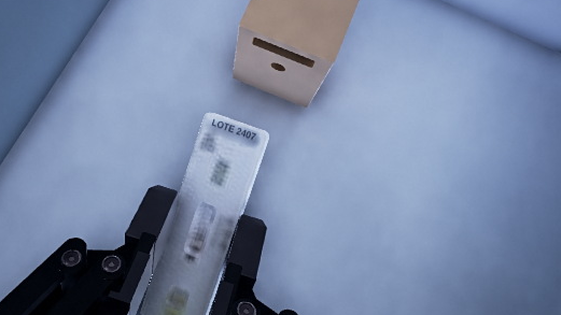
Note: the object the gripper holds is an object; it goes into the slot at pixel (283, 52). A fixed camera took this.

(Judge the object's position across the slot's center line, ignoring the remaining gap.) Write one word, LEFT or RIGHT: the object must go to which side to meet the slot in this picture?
RIGHT
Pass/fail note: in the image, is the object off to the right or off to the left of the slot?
Off to the left
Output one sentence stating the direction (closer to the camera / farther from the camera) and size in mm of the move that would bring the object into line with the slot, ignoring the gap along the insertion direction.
Move it 3.3 mm farther from the camera.
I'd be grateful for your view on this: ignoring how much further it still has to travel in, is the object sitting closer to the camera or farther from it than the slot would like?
closer
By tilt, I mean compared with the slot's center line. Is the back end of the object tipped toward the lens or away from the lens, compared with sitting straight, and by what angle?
Away from the lens, 22.1°
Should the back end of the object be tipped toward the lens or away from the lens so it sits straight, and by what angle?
Toward the lens, 22.1°
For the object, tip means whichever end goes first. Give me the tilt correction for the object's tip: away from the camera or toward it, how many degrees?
Away from the camera, 22.1°
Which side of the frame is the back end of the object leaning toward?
Right
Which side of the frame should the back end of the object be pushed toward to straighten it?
Left
